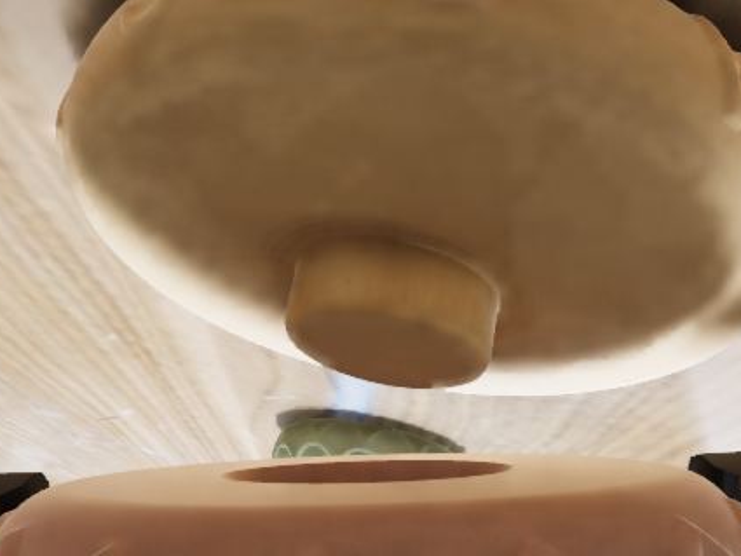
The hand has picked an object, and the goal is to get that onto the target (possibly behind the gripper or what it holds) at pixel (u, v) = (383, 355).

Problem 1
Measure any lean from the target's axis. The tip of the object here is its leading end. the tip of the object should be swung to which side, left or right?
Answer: right
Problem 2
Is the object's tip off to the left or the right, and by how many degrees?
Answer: The left, 13°
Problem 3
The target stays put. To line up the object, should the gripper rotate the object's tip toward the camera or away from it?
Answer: Rotate the tip 15° away from the camera.
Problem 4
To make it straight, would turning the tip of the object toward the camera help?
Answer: No
